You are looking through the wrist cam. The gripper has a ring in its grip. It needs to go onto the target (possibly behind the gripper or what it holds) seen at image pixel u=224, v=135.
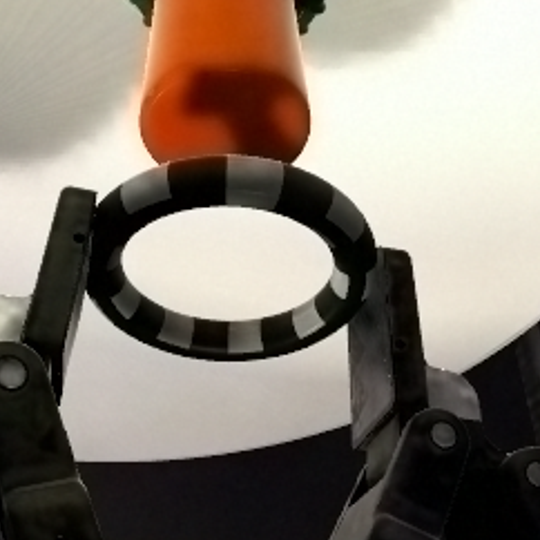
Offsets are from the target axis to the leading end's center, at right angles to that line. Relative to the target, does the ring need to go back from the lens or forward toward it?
Forward toward the lens, 1.9 mm.
